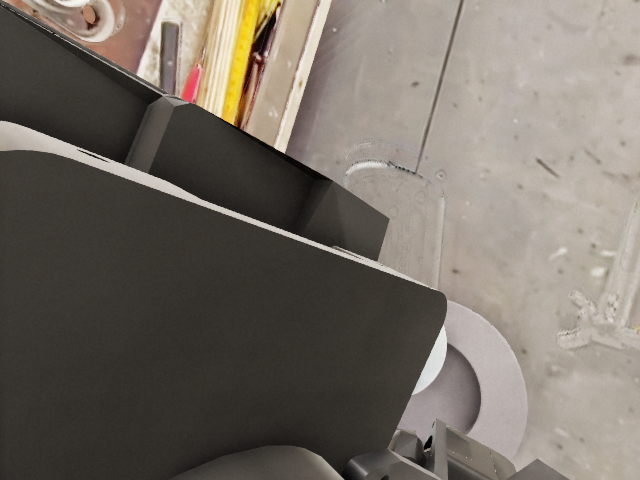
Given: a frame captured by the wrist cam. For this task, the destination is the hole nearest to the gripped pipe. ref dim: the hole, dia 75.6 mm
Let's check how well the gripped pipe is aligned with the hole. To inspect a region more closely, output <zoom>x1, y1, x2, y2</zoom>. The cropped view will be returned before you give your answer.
<zoom>170, 120, 530, 480</zoom>
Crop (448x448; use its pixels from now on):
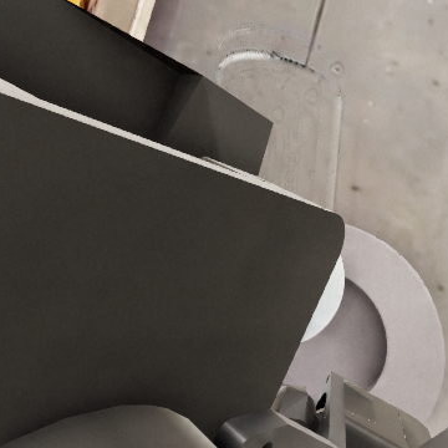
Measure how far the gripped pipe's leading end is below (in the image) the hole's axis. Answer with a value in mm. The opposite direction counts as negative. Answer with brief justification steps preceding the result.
Leading end at (279, 276), hole at (314, 336)
Gap along the axis ≈ 8.5 mm
Pushed straight in, it lands at (283, 275)
Its miss has a component of 60.1 px up in the image
Scale that way ≈ 1.83 px/mm
Offset = 60.1 / 1.83 = 32.8 mm
Answer: -32.8
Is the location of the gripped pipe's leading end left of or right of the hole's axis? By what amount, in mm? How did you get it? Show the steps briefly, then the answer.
Leading end at (279, 276), hole at (314, 336)
Gap along the axis ≈ 8.5 mm
Pushed straight in, it lands at (283, 275)
Its miss has a component of 28.1 px left
Scale that way ≈ 1.76 px/mm
Offset = 28.1 / 1.76 = 16.0 mm
Answer: left, 16.0 mm
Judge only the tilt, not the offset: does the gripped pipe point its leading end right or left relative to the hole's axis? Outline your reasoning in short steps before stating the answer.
Leading end at (279, 276)
10 mm back along its center line: (272, 275)
If it were straight, that would be at (275, 276)
The difference has a component of 3.5 px left
At about 1.78 px/mm, that's 3.5 / 1.78 = 2.0 mm
Its tail end leans asin(2.0 / 10) = 12° that way, so its leading end points right
Answer: right
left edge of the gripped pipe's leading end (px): (223, 275)
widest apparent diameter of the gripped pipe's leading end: 134 px
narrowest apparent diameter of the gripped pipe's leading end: 121 px
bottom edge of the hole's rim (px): (318, 410)
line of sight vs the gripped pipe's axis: 25°
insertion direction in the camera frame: [0.41, 0.20, 0.89]
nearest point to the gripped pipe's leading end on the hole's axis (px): (311, 338)
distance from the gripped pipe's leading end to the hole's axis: 36.5 mm
